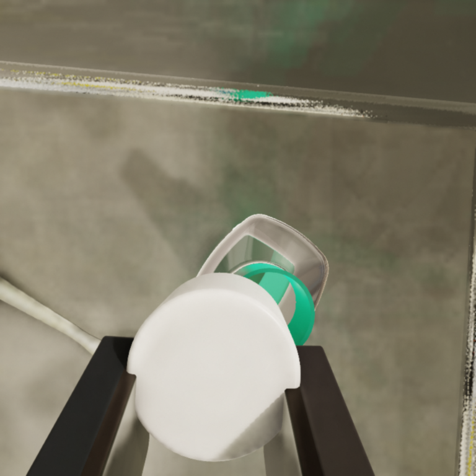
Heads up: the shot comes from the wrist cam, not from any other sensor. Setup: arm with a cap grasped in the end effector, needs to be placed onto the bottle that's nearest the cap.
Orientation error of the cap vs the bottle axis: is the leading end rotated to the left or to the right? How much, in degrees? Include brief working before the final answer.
Leading end at [220, 339]
10 mm back along its center line: [216, 357]
If it were straight, that would be at [221, 355]
The difference has a component of 5.0 px to the left
At about 6.66 px/mm, that's 5.0 / 6.66 = 0.8 mm
Its tail end leans asin(0.8 / 10) = 5° that way, so its leading end points to the right
So: Right, 5°
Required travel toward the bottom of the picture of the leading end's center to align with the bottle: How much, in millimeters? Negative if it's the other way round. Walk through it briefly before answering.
Leading end at [220, 339], bottle at [269, 314]
Gap along the axis ≈ 16.5 mm
Pushed straight on, it lands at [218, 319]
Its miss has a component of 4.7 px toward the bottom of the picture
Scale that way ≈ 4.62 px/mm
Offset = 4.7 / 4.62 = 1.0 mm
So: -1.0
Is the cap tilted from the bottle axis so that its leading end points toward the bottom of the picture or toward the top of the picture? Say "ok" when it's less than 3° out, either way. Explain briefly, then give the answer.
Leading end at [220, 339]
10 mm back along its center line: [216, 357]
If it were straight, that would be at [221, 355]
The difference has a component of 1.5 px toward the bottom of the picture
At about 6.65 px/mm, that's 1.5 / 6.65 = 0.2 mm
Its tail end leans asin(0.2 / 10) = 1° that way, so its leading end points toward the top of the picture
So: ok
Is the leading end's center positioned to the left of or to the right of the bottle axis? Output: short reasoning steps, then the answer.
Leading end at [220, 339], bottle at [269, 314]
Gap along the axis ≈ 16.5 mm
Pushed straight on, it lands at [218, 319]
Its miss has a component of 50.6 px to the left
Scale that way ≈ 4.61 px/mm
Offset = 50.6 / 4.61 = 11.0 mm
So: Left
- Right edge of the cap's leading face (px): [287, 339]
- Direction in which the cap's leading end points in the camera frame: [0.01, -0.03, 1.00]
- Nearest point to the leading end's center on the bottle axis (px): [282, 332]
